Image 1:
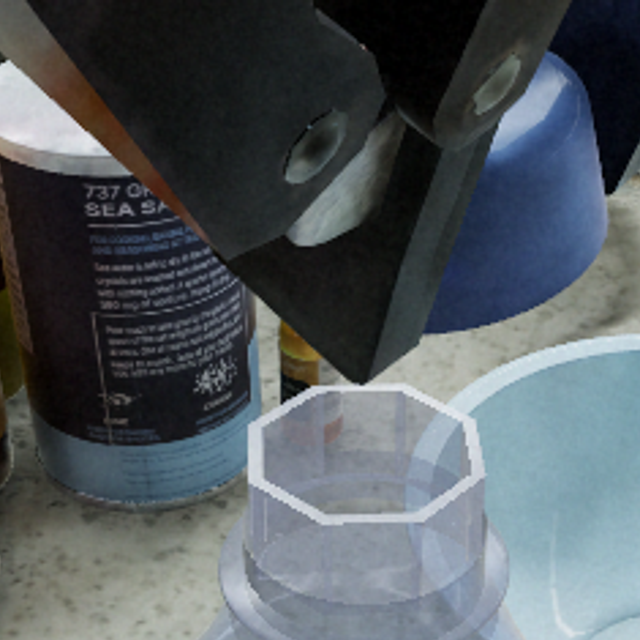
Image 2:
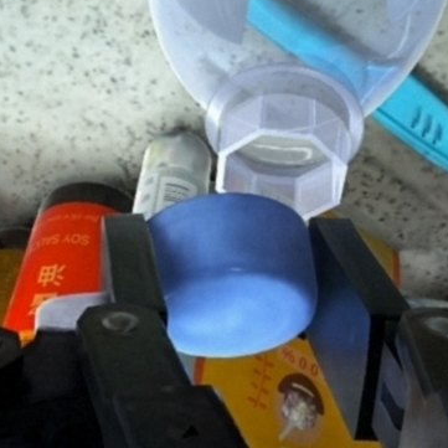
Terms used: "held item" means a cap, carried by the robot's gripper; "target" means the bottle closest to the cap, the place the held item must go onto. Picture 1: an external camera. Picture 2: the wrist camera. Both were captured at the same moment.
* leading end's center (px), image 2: x=220, y=245
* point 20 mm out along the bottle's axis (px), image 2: x=274, y=252
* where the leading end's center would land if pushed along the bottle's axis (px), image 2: x=229, y=163
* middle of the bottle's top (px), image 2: x=279, y=178
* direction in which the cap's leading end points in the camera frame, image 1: [0.13, 0.70, 0.70]
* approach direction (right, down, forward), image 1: [-0.08, 0.76, 0.64]
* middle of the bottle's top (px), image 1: x=365, y=449
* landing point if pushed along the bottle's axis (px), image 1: x=444, y=419
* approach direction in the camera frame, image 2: [0.20, -0.66, 0.73]
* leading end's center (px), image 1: x=452, y=240
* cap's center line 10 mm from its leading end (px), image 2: x=226, y=292

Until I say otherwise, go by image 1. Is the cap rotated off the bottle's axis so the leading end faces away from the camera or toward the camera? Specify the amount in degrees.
away, 4°

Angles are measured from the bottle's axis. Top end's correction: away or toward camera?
away

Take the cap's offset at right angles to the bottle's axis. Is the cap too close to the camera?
No.

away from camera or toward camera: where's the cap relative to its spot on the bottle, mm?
away from camera, 6.0 mm

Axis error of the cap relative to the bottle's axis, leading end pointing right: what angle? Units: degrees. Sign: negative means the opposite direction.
+13

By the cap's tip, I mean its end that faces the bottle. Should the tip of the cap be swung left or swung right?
It should be swung left.

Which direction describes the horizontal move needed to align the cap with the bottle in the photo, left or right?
Left

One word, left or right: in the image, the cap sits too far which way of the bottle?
right
